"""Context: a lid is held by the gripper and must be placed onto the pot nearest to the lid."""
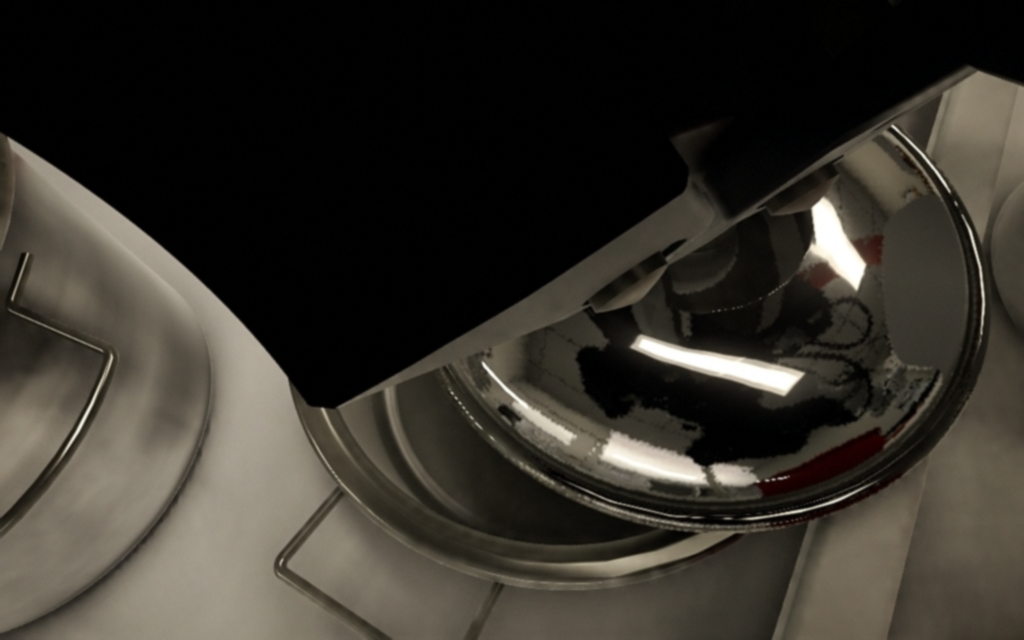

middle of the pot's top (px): [557, 283]
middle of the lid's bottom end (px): [679, 247]
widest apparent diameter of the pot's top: 573 px
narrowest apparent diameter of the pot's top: 500 px
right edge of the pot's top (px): [856, 327]
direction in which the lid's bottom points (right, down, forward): [0.09, 0.45, 0.89]
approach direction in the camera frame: [0.07, 0.46, 0.88]
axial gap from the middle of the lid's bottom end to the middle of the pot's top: 2.6 mm
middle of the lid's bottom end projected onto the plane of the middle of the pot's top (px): [677, 255]
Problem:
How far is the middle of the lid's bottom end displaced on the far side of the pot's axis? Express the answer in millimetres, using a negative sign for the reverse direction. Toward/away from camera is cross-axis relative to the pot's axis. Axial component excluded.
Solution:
9.3
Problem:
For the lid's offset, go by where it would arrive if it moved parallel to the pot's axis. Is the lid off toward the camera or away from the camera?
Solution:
away from the camera
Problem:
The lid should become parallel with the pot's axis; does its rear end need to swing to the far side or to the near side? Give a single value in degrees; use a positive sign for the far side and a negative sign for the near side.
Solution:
1
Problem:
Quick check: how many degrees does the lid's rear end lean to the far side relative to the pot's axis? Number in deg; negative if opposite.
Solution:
-1
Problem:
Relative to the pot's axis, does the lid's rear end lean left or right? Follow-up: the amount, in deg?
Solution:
1° left
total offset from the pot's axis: 22.2 mm
